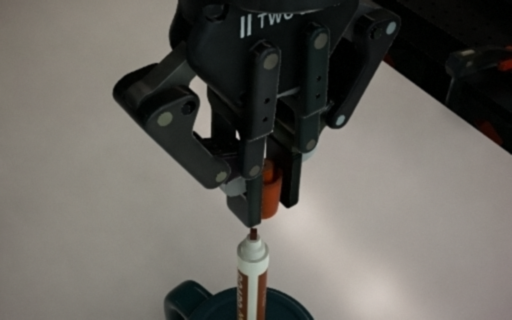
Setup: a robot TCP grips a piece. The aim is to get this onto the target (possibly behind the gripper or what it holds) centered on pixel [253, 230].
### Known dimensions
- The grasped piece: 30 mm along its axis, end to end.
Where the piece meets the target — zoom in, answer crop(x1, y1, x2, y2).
crop(210, 160, 310, 260)
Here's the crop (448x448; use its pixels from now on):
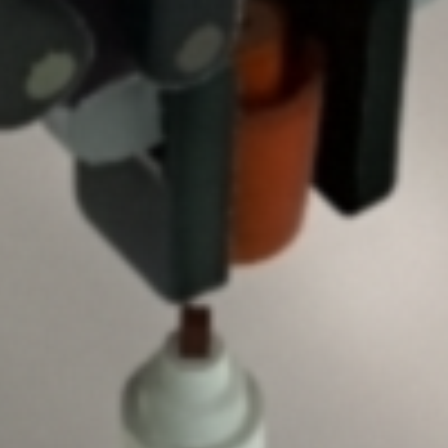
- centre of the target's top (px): x=195, y=315
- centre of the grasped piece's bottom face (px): x=227, y=208
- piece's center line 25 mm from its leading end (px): x=236, y=56
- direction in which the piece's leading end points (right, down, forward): [-0.03, 0.72, 0.69]
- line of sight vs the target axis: 40°
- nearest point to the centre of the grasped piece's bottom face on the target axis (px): x=198, y=229
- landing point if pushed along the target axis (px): x=224, y=294

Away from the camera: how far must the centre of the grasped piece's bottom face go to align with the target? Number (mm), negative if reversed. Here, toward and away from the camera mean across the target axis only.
-3.4

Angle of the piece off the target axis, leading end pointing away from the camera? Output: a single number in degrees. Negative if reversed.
0
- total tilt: 1°
